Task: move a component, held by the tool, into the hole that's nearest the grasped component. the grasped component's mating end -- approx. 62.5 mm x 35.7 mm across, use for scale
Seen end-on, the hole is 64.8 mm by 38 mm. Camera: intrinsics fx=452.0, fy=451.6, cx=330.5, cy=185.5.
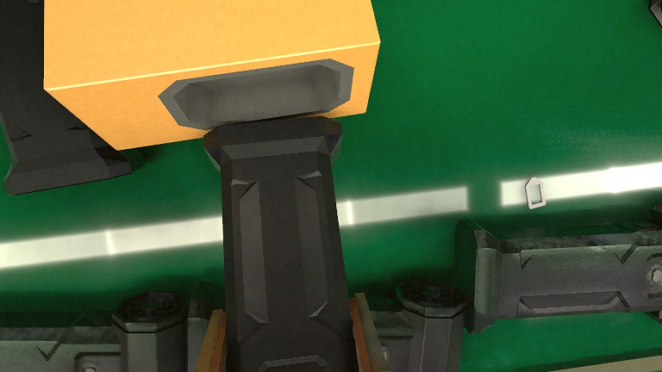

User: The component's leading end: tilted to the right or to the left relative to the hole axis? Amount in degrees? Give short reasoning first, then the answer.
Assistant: Leading end at (274,138)
50 mm back along its center line: (283,240)
If it were straight, that would be at (290,240)
The difference has a component of 6.6 px to the left
At about 2.28 px/mm, that's 6.6 / 2.28 = 2.9 mm
Its tail end leans asin(2.9 / 50) = 3° that way, so its leading end points to the right
Answer: right, 3 degrees

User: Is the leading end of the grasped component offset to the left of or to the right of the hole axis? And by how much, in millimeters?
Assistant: right, 3.0 mm

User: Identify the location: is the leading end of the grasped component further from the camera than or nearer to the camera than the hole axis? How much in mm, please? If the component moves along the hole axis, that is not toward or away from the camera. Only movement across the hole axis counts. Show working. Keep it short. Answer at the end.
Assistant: Leading end at (274,138), hole at (261,98)
Gap along the axis ≈ 4.0 mm
Pushed straight in, it lands at (273,130)
Its miss has a component of 33.7 px further from the camera
Scale that way ≈ 1.01 px/mm
Offset = 33.7 / 1.01 = 33.4 mm
Answer: further, 33.4 mm

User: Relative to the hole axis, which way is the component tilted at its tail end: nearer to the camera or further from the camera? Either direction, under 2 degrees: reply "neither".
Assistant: nearer

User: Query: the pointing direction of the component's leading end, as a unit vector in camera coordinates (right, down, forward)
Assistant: [-0.12, -0.93, 0.35]
